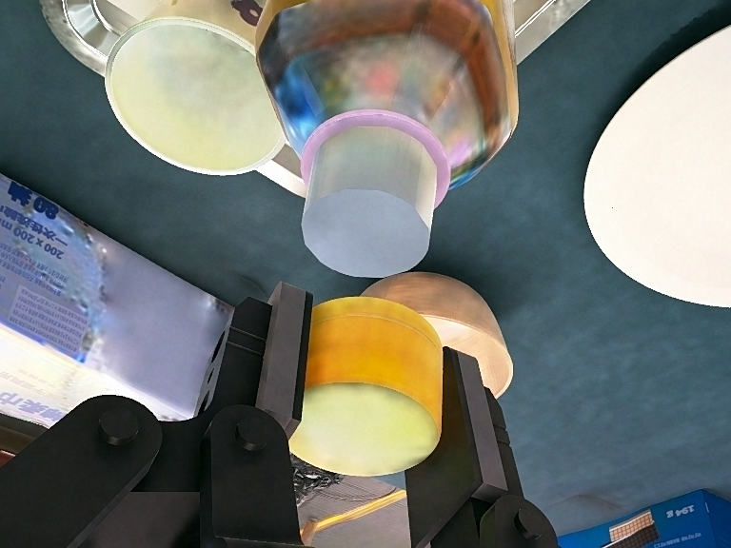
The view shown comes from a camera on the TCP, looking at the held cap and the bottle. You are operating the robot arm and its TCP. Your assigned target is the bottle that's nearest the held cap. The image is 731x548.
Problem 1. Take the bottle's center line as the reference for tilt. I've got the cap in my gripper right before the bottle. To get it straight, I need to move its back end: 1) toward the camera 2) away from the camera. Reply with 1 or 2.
2
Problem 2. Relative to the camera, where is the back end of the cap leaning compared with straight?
Toward the camera
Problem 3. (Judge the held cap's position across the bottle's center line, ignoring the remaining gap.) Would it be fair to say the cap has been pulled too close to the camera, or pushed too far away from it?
pushed
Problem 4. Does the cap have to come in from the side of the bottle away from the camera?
Yes
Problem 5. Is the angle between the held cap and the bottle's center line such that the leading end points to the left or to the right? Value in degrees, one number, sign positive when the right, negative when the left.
-1
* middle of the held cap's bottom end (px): [365, 349]
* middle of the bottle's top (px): [365, 236]
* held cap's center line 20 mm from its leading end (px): [357, 431]
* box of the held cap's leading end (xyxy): [288, 295, 442, 396]
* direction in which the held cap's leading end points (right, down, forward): [0.07, -0.69, 0.72]
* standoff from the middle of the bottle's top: 18.0 mm
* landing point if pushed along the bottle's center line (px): [373, 283]
